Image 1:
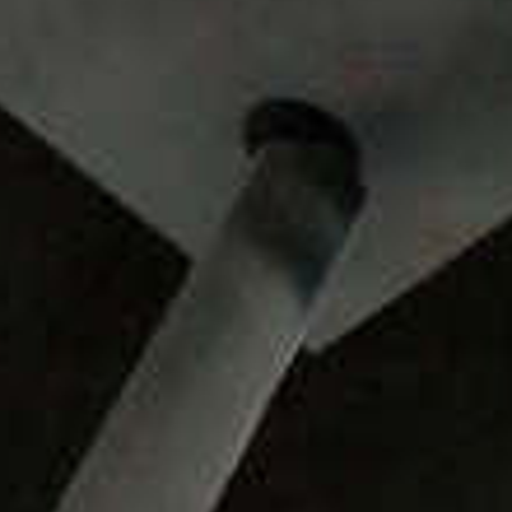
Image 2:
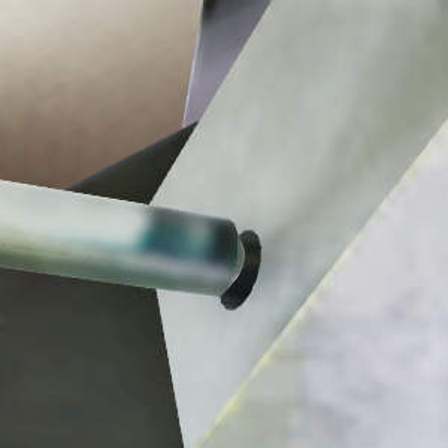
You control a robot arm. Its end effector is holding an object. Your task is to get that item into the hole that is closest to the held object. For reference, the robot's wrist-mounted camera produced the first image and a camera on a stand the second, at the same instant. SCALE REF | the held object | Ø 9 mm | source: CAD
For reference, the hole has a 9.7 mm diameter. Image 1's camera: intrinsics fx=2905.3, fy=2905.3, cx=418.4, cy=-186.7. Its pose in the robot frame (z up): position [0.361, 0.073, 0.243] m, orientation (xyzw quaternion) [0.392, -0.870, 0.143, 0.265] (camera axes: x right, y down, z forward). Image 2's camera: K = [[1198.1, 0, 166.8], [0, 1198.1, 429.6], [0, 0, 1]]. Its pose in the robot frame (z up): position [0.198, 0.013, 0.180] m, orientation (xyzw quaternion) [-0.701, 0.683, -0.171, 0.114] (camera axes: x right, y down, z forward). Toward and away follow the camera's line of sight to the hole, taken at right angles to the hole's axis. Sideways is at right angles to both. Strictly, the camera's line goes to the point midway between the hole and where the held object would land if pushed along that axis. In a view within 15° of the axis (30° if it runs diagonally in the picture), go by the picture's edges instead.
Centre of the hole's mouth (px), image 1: (301, 147)
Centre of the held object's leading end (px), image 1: (322, 162)
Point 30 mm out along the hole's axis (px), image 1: (139, 444)
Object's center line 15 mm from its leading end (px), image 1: (238, 318)
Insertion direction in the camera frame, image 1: [0.34, -0.58, 0.74]
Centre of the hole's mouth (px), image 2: (239, 270)
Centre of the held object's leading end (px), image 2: (237, 260)
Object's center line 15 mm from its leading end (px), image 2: (114, 241)
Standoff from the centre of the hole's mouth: 1.9 mm
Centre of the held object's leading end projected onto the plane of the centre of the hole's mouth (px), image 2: (251, 264)
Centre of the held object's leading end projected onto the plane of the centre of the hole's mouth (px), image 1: (332, 145)

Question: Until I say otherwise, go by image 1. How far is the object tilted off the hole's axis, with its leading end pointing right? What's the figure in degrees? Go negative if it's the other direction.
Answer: 0

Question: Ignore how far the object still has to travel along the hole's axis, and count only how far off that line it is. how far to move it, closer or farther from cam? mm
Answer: farther, 1.9 mm

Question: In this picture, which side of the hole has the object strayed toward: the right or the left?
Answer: It has strayed toward the right.

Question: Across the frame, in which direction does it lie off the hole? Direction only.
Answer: right

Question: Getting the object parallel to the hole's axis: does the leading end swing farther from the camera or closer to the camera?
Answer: Farther

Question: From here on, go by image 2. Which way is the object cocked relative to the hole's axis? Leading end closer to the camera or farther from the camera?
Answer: Closer

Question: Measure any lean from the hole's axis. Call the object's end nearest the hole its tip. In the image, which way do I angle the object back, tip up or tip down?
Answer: Tip down

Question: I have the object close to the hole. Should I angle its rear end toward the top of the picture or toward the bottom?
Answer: Top
